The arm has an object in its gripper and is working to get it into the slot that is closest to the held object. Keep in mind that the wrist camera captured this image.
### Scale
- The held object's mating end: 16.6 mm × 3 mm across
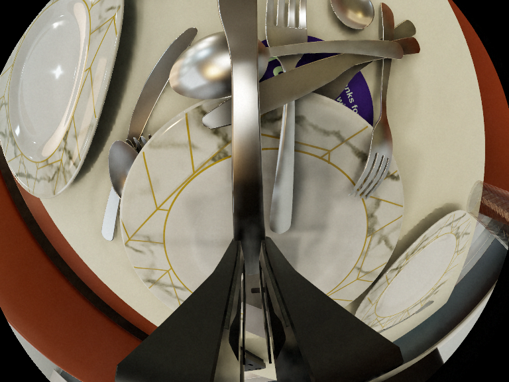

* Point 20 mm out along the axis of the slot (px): [265, 269]
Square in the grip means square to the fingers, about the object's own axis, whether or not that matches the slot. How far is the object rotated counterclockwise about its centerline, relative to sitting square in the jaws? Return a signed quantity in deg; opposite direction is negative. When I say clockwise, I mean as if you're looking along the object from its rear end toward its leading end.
-1
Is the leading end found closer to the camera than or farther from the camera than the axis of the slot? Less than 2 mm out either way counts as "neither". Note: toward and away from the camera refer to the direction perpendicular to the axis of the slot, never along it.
Closer
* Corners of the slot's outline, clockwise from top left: [250, 288], [278, 285], [279, 291], [251, 293]
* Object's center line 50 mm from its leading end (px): [247, 194]
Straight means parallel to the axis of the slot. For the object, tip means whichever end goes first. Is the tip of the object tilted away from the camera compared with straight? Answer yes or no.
yes
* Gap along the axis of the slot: 20.5 mm
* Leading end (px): [251, 273]
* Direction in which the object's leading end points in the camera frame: [0.03, 0.91, 0.42]
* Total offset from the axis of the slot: 8.8 mm
